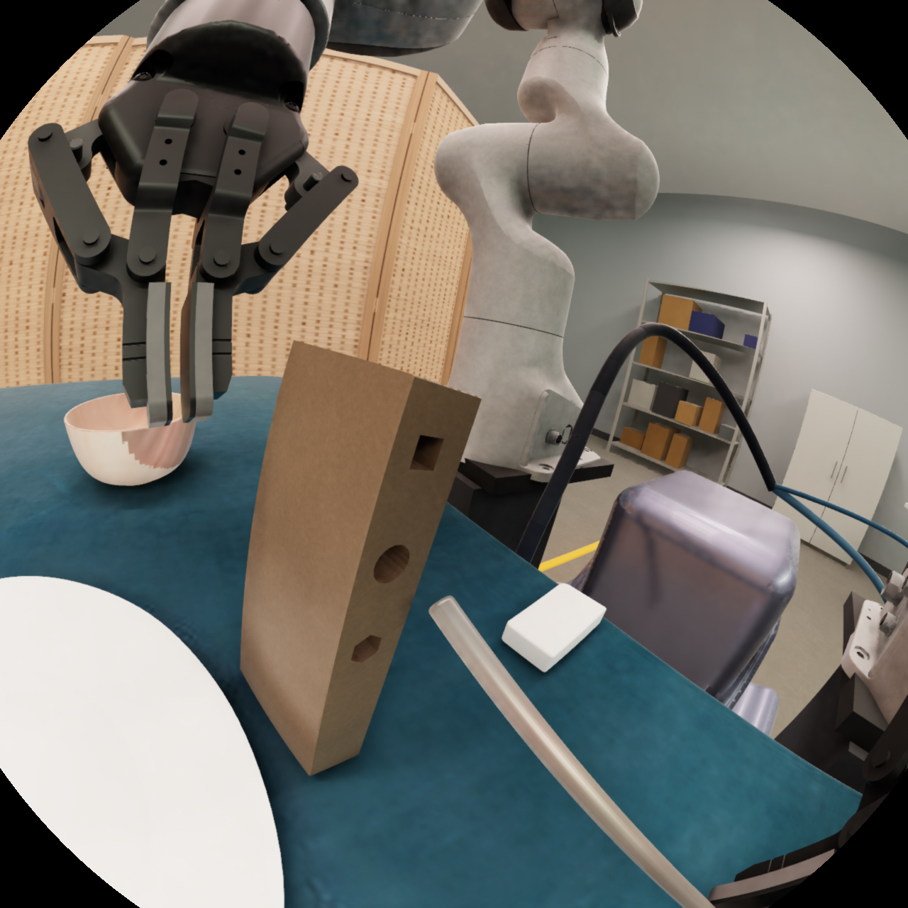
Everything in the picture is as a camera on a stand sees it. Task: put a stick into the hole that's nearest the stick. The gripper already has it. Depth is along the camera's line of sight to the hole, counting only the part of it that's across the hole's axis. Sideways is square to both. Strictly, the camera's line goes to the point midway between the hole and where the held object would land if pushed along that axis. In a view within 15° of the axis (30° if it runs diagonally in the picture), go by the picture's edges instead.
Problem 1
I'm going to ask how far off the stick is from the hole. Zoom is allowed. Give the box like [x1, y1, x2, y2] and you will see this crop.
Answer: [330, 460, 590, 720]
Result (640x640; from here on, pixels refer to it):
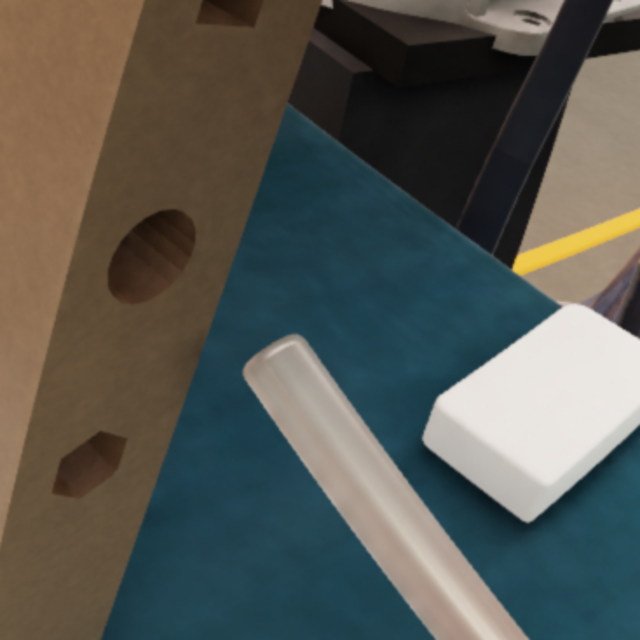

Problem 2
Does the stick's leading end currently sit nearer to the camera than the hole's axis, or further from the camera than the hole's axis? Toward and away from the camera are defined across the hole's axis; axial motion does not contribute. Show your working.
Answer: Leading end at (268, 349), hole at (152, 257)
Gap along the axis ≈ 13.2 mm
Pushed straight in, it lands at (165, 266)
Its miss has a component of 15.7 px further from the camera
Scale that way ≈ 6.64 px/mm
Offset = 15.7 / 6.64 = 2.4 mm
Final answer: further

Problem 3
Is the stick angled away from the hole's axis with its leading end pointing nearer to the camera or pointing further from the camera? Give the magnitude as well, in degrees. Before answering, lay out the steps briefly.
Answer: If it were straight, the stick would be seen about 63° from end-on
It's seen about 82° from end-on
Its tail end leans 82 - 63 = 19° further from the camera, so its leading end points nearer to the camera
Final answer: nearer, 19 degrees
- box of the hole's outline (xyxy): [107, 209, 195, 304]
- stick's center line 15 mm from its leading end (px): (374, 498)
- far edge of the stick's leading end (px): (275, 350)
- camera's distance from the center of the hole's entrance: 8.3 cm
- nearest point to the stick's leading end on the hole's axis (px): (257, 342)
